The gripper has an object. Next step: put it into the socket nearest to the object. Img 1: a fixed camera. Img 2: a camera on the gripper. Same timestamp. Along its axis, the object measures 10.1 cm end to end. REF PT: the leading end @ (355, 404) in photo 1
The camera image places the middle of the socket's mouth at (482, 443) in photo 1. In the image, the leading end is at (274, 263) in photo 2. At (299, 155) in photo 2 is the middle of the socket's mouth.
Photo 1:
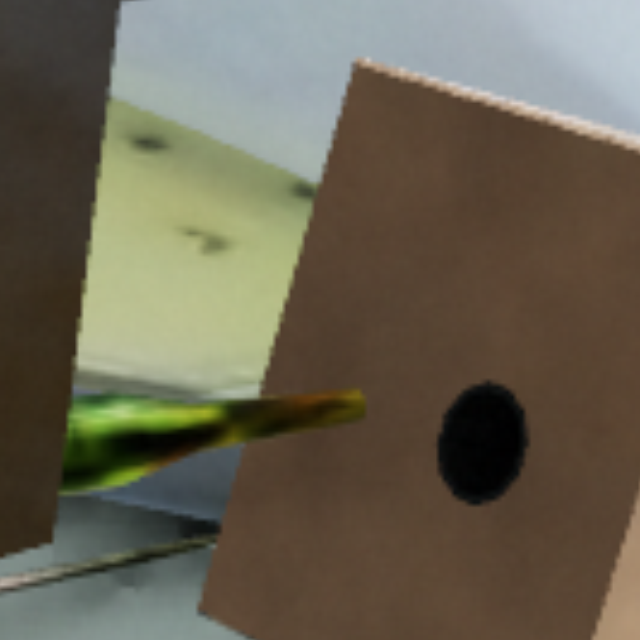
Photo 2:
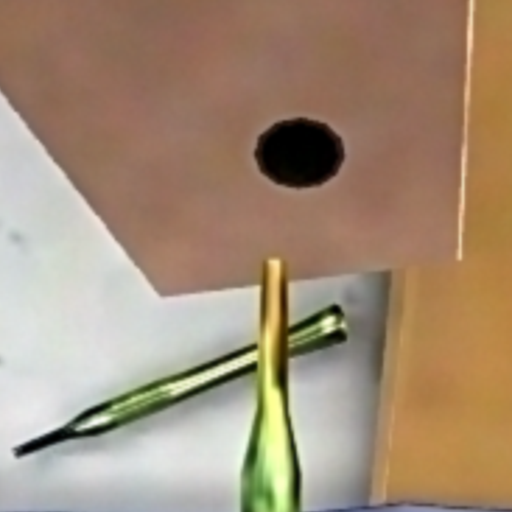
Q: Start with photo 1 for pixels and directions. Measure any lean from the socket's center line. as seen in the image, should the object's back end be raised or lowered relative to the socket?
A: it should be raised.
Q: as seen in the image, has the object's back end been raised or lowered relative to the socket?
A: it's been lowered.
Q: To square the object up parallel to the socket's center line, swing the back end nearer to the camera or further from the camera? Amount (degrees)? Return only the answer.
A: Nearer, 7°
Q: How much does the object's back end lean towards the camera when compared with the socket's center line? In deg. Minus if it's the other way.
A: -7
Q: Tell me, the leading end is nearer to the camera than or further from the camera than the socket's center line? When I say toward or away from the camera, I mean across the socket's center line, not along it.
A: Further
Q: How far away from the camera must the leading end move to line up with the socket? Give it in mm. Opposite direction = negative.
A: -2
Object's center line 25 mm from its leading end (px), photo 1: (116, 439)
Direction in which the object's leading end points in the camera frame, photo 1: [0.82, -0.18, 0.54]
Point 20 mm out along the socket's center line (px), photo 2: (296, 311)
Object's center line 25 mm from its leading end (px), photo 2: (271, 474)
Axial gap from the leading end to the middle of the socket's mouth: 14 mm
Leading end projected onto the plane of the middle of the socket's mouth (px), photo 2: (277, 153)
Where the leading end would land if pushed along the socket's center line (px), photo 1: (465, 425)
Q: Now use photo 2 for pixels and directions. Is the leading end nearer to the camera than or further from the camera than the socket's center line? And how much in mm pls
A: 0 mm
